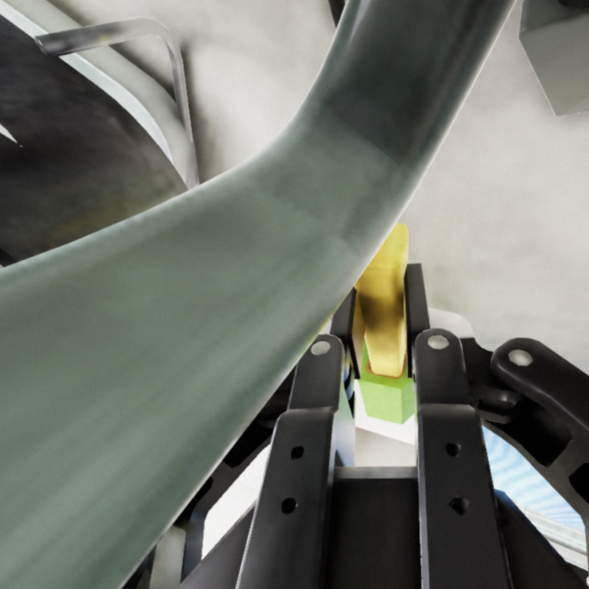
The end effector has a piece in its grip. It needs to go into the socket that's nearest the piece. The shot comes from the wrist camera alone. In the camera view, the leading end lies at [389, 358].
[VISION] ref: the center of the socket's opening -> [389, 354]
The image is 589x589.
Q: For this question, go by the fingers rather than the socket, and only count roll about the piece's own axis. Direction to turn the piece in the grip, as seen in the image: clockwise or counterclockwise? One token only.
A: counterclockwise
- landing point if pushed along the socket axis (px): [389, 359]
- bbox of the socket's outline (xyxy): [366, 335, 410, 377]
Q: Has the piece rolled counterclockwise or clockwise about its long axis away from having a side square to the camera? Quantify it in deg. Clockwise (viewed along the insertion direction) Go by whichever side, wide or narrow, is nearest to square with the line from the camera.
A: 14° clockwise
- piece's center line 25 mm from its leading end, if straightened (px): [386, 325]
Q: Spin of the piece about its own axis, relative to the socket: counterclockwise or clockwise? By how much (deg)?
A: 5° counterclockwise
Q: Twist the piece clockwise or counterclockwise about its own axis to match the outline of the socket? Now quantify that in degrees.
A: 5° clockwise
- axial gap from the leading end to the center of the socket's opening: 0.1 cm
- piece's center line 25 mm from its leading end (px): [387, 331]
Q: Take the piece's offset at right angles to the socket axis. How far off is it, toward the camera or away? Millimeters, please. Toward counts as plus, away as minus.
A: +3 mm
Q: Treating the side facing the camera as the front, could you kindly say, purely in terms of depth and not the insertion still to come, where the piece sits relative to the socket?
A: In front of it
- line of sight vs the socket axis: 38°
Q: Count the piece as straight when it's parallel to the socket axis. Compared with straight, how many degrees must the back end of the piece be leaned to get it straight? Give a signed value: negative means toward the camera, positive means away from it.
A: +7°
